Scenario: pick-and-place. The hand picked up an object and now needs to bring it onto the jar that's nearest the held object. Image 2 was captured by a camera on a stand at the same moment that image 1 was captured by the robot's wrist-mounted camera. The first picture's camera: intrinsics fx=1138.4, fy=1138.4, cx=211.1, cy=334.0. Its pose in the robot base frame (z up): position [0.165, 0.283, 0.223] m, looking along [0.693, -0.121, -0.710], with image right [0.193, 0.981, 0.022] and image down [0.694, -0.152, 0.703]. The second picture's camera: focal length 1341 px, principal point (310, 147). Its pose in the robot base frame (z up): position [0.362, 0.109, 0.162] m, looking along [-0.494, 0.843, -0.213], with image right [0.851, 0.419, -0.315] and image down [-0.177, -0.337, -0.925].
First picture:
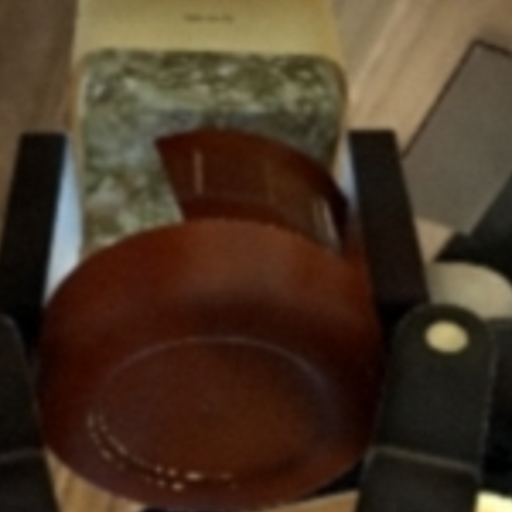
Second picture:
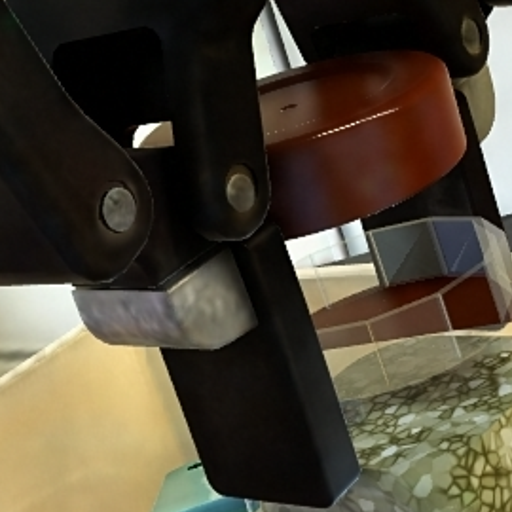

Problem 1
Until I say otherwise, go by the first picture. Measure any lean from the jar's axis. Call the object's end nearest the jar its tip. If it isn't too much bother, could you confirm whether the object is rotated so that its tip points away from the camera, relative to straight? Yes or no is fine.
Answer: No

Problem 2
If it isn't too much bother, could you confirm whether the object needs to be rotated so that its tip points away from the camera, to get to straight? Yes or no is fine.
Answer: Yes

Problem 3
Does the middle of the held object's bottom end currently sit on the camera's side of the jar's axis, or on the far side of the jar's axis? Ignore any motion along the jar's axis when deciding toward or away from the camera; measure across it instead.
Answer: camera's side

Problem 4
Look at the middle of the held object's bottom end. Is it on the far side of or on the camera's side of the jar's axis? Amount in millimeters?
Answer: camera's side, 4 mm

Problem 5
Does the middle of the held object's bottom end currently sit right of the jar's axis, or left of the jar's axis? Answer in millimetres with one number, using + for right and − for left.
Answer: 0
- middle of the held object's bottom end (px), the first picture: (210, 344)
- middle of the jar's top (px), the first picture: (210, 296)
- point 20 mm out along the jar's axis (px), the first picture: (213, 401)
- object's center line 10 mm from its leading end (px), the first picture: (211, 404)
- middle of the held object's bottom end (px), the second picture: (311, 183)
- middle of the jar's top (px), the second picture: (368, 272)
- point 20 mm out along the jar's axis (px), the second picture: (323, 139)
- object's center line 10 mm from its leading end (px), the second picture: (291, 116)
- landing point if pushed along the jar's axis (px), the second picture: (343, 274)
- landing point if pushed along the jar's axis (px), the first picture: (208, 273)
